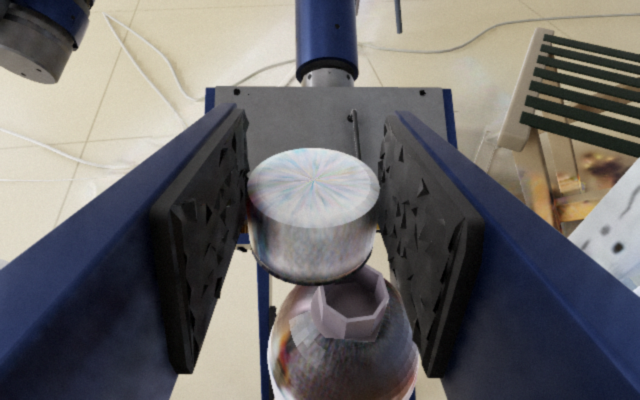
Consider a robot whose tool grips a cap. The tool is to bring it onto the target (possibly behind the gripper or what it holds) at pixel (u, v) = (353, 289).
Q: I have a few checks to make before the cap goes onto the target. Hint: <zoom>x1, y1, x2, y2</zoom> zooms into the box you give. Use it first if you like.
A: <zoom>90, 70, 420, 400</zoom>
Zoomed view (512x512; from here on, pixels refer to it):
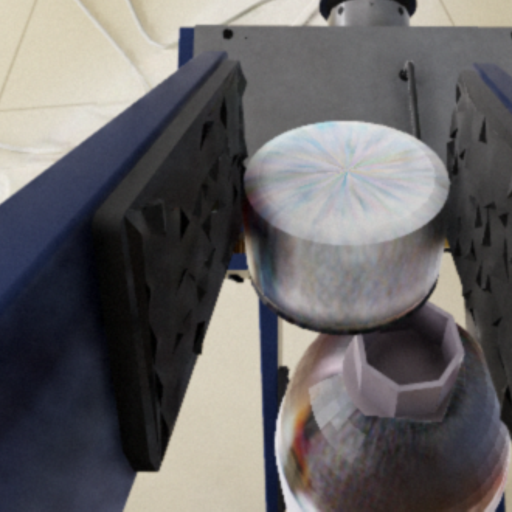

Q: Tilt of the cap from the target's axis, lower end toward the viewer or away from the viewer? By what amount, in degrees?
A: 8° toward

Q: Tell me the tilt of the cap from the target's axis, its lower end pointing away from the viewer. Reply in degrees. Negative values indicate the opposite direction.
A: -8

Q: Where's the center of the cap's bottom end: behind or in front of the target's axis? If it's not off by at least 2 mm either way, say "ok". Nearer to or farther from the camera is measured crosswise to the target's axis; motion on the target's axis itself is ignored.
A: in front

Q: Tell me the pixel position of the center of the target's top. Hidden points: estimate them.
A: (408, 339)

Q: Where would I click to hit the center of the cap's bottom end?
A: (344, 258)

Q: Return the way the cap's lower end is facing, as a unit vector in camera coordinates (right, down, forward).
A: [-0.03, 0.77, 0.63]

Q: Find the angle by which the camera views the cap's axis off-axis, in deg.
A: 45

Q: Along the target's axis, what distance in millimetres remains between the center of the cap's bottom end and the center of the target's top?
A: 46.3 mm

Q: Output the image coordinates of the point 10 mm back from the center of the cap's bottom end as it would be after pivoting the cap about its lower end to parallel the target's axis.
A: (345, 219)

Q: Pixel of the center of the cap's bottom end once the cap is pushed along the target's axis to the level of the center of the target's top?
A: (341, 381)

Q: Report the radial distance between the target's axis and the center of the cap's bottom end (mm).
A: 19.2
